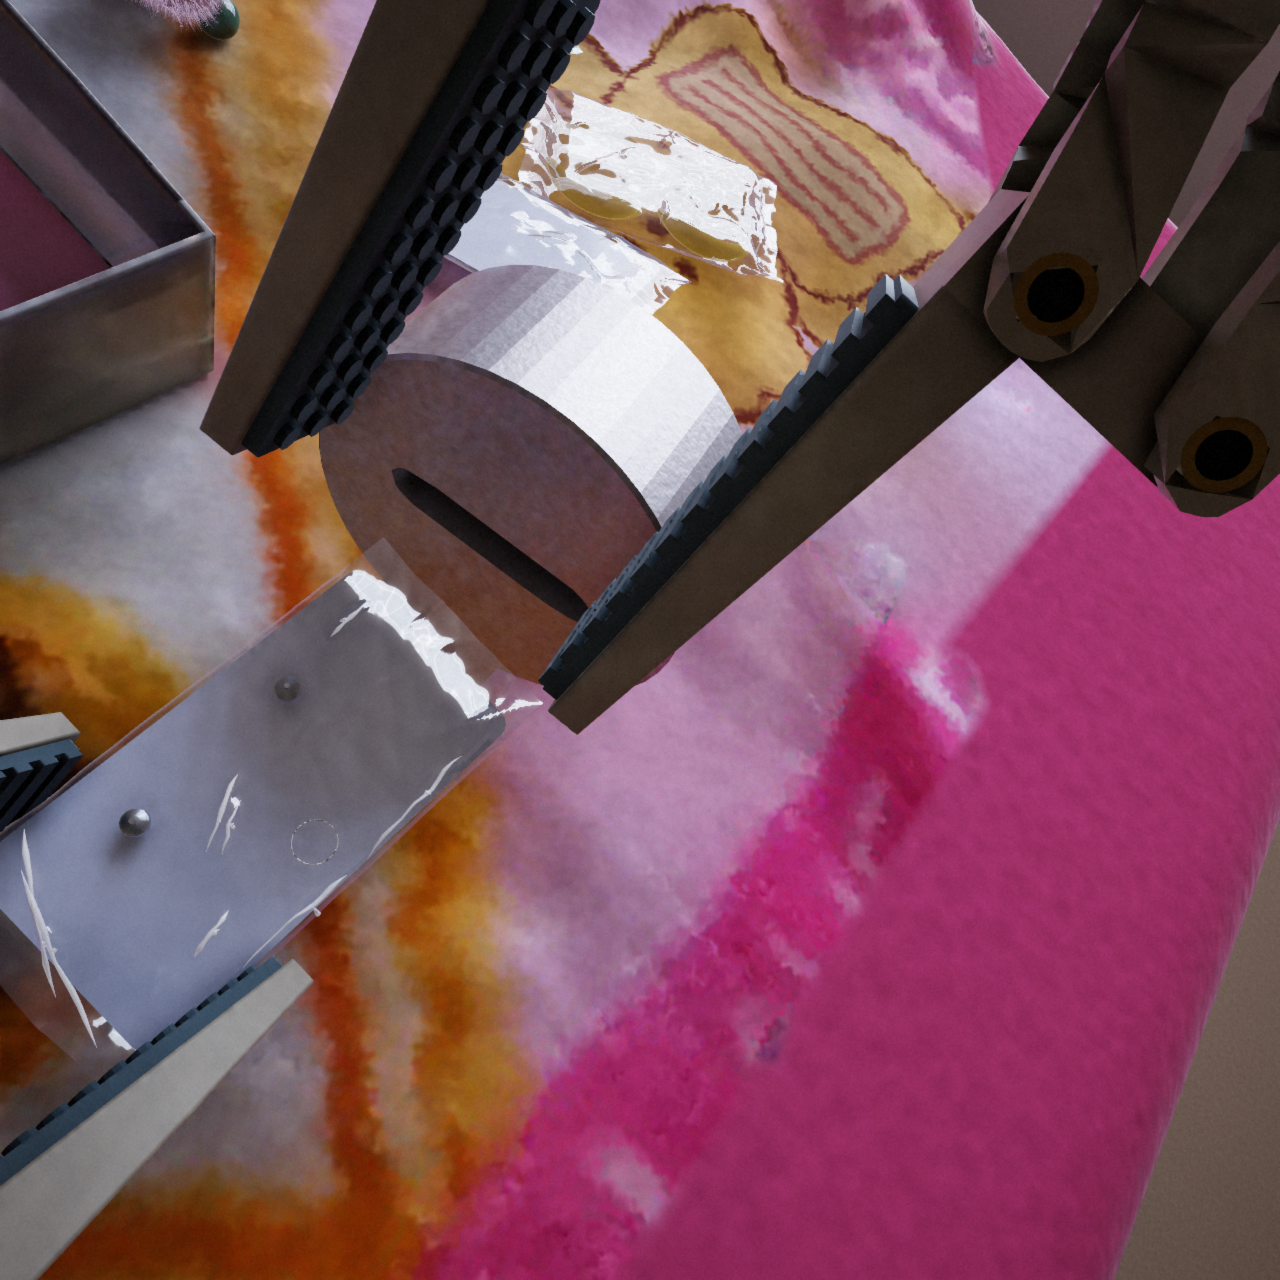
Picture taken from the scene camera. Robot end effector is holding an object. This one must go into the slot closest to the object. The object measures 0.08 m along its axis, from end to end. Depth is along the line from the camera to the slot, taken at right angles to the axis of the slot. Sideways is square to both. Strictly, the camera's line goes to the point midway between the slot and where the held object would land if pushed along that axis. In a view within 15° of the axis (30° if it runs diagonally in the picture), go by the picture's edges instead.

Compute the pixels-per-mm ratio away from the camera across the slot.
3.5
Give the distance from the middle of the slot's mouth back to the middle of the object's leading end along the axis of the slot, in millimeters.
8 mm
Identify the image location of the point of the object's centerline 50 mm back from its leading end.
[206, 835]
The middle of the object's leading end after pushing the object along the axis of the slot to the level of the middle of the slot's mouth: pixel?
[489, 589]
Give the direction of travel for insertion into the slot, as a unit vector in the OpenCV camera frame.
[0.45, -0.68, 0.58]
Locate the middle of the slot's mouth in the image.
[492, 547]
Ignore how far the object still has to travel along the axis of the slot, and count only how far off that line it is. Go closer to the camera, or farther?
Closer.
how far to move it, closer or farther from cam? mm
closer, 10 mm
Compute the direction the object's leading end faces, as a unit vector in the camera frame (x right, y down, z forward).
[0.67, -0.63, 0.40]
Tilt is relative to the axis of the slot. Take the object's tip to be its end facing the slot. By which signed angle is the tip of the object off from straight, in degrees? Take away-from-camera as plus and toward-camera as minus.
-13°
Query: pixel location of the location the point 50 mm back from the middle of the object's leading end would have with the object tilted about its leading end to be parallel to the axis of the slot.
[256, 868]
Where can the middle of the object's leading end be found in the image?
[463, 620]
